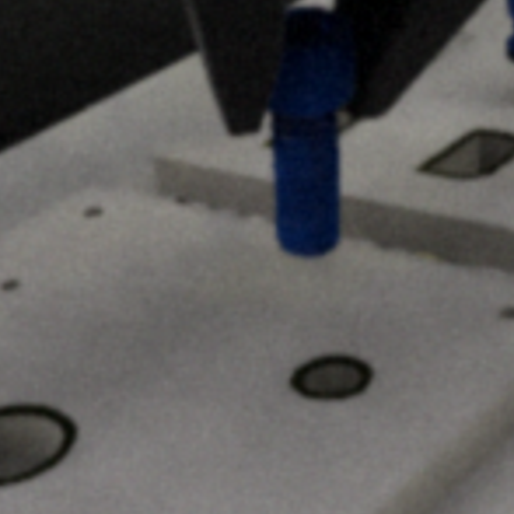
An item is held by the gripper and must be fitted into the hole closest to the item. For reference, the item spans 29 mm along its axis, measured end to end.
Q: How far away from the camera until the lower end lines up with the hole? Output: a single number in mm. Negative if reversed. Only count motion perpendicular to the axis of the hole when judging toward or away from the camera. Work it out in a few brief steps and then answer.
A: Lower end at (308, 241), hole at (331, 377)
Gap along the axis ≈ 26.5 mm
Pushed straight in, it lands at (323, 411)
Its miss has a component of 33.3 px nearer to the camera
Scale that way ≈ 3.6 px/mm
Offset = 33.3 / 3.6 = 9.2 mm
Final answer: 9.2

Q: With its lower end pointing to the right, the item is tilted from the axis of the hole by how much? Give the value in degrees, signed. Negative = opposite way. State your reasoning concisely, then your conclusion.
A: Lower end at (308, 241)
20 mm back along its center line: (302, 96)
If it were straight, that would be at (294, 91)
The difference has a component of 7.3 px to the right
At about 8.22 px/mm, that's 7.3 / 8.22 = 0.9 mm
Its upper end leans asin(0.9 / 20) = 3° that way, so its lower end points to the left
Final answer: -3

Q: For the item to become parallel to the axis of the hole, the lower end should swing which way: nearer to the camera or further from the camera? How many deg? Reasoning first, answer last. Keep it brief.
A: If it were straight, the item would be seen about 65° from end-on
It's seen about 59° from end-on
Its upper end leans 65 - 59 = 6° nearer to the camera, so its lower end points further from the camera
Final answer: 6° nearer
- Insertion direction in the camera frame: [0.12, 0.79, 0.60]
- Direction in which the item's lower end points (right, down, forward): [0.08, 0.73, 0.68]
